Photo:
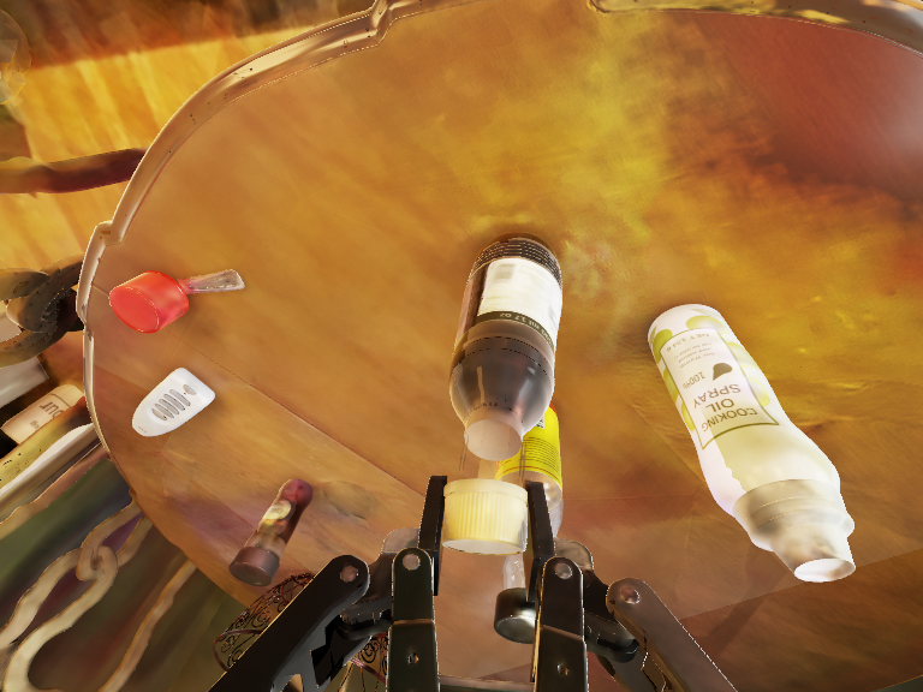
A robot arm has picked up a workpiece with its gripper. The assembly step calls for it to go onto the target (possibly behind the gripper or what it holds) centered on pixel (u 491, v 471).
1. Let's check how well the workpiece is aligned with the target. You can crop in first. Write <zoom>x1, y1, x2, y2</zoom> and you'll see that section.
<zoom>410, 430, 560, 580</zoom>
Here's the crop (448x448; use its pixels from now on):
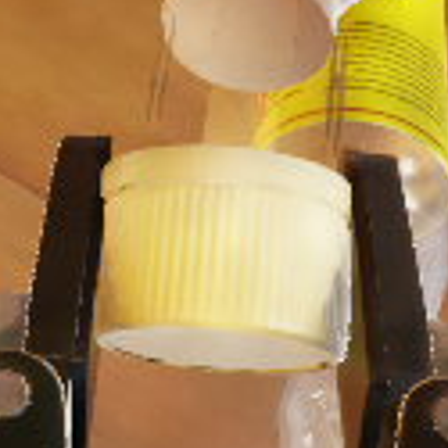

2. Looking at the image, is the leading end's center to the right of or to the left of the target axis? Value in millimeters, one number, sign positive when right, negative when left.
-1

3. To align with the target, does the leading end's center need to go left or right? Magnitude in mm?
Right, 1 mm

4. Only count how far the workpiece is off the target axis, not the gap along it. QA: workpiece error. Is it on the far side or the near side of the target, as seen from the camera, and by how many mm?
Far side, 3 mm

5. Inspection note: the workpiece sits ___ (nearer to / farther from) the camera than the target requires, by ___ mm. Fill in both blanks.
Farther from, 3 mm

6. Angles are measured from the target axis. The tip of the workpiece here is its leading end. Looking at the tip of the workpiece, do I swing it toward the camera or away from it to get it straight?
Away

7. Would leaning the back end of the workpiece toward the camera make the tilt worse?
No

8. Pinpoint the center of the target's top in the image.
(242, 122)

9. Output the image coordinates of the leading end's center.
(225, 185)

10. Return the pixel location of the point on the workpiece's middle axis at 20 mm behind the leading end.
(216, 351)

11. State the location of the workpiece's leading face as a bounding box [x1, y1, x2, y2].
[102, 144, 350, 220]

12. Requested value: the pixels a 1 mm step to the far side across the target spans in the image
4.9

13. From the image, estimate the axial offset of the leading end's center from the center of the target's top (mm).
8 mm

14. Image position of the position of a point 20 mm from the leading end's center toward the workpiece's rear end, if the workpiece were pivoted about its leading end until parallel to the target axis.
(206, 325)

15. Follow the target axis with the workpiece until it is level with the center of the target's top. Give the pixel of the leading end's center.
(231, 136)

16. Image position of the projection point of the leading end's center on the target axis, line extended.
(236, 171)
